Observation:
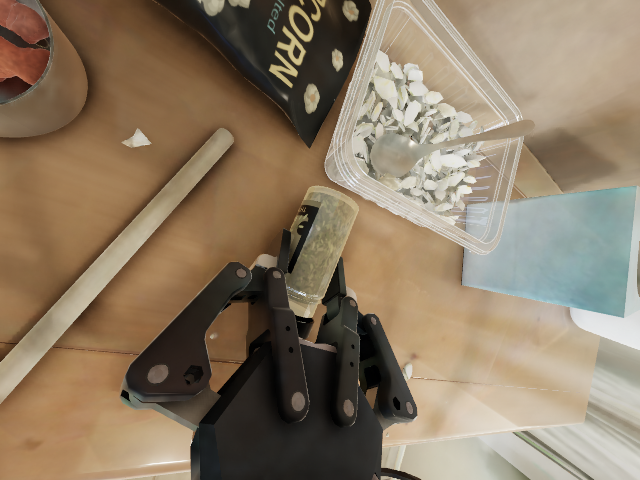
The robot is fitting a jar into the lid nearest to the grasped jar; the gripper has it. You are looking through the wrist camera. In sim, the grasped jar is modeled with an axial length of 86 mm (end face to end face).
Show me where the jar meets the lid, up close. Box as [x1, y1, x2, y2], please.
[190, 150, 400, 360]
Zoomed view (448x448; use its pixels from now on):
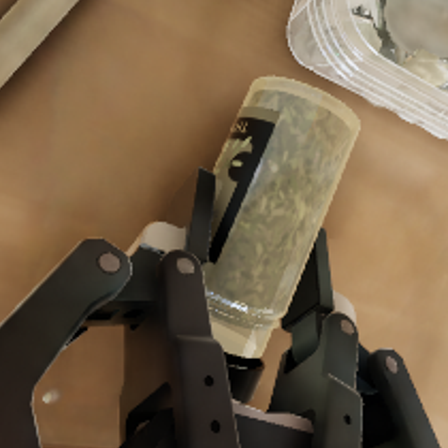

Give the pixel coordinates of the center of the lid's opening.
(205, 340)

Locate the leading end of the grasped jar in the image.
(210, 332)

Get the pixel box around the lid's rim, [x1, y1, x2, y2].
[146, 316, 261, 368]

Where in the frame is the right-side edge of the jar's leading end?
(262, 353)

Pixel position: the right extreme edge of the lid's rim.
(262, 363)

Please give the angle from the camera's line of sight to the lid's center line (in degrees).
78

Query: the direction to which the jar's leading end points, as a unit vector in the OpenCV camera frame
[-0.38, 0.92, -0.12]

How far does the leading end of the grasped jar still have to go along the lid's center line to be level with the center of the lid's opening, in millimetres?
4 mm

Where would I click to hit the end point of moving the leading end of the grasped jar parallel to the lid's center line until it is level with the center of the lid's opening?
(206, 343)

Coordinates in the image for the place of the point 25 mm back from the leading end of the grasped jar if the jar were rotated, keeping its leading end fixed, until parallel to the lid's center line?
(238, 262)

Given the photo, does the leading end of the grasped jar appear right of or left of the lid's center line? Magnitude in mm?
1 mm right

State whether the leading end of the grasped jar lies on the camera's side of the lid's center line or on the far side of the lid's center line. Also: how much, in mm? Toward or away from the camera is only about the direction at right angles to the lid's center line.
Hard to tell from this view: probably between 15 mm to the camera's side and 0 mm. I'd look again from closer, or from another side.
